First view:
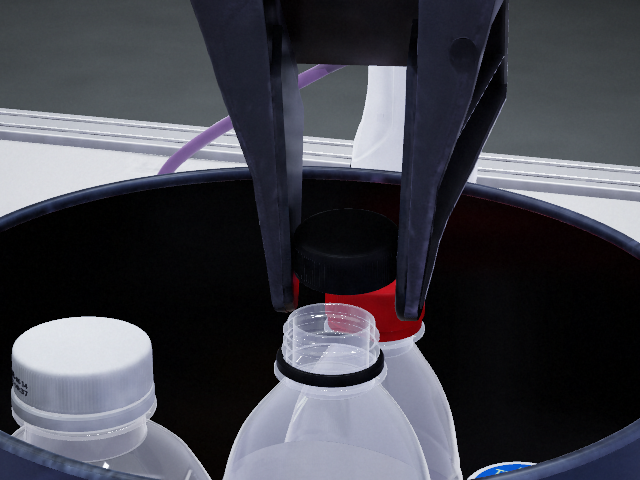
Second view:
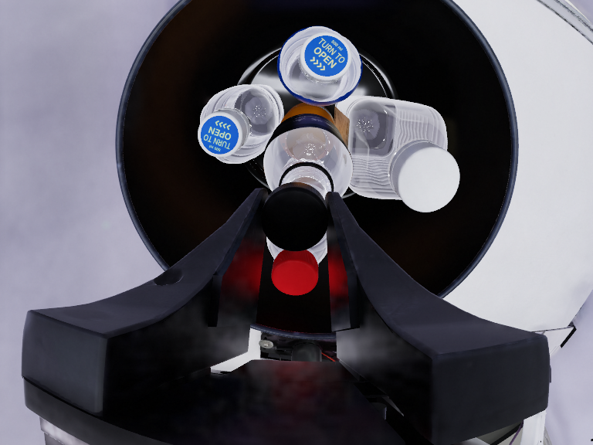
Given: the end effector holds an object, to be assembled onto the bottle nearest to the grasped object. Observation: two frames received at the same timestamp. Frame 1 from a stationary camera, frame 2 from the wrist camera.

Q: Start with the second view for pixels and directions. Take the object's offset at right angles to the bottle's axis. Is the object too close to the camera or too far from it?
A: Too far

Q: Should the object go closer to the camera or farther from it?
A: Closer

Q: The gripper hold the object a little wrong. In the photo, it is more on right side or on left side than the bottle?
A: Left side

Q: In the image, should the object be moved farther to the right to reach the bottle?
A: Yes

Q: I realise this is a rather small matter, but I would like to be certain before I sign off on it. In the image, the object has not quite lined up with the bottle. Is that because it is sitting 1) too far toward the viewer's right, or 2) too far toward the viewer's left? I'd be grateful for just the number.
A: 2

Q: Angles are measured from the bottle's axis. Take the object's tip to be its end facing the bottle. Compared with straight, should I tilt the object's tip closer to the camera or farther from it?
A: Closer to the camera.

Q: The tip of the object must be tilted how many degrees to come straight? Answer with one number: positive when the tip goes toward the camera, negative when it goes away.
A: +8°

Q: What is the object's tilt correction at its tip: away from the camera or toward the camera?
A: The tip needs 8° toward the camera.
